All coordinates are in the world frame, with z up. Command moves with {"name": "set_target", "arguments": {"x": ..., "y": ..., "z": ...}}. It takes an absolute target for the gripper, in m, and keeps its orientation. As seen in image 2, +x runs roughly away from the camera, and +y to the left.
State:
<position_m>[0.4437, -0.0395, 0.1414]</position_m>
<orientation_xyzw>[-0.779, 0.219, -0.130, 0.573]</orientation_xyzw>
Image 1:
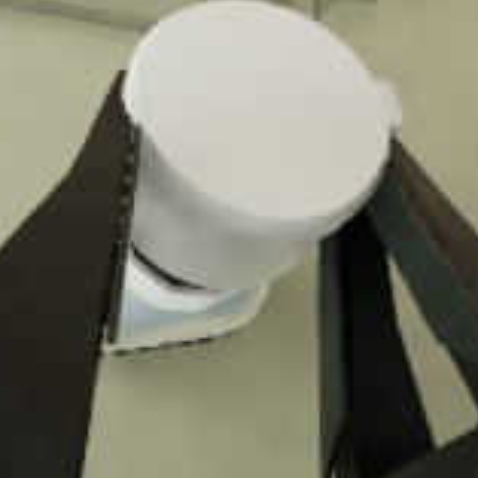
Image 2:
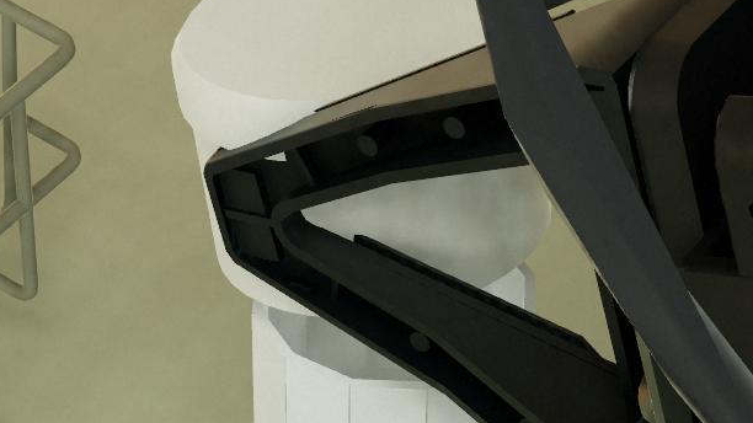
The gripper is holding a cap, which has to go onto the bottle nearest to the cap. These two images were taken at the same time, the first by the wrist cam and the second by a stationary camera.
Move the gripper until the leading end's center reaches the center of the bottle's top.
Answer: {"name": "set_target", "arguments": {"x": 0.4413, "y": -0.0409, "z": 0.1334}}
